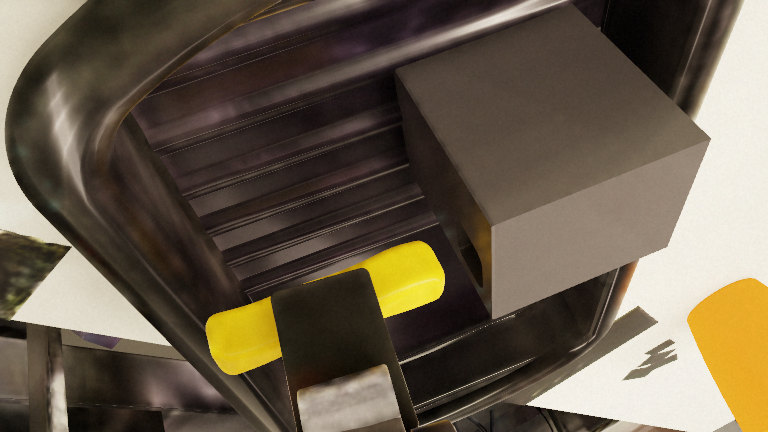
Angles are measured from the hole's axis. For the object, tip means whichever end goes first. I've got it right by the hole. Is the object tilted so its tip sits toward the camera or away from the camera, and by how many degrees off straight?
Tip away from the camera, 4°
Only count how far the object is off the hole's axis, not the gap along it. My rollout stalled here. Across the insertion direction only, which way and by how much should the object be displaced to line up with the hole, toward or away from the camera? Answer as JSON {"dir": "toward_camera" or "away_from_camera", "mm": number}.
{"dir": "away_from_camera", "mm": 3}
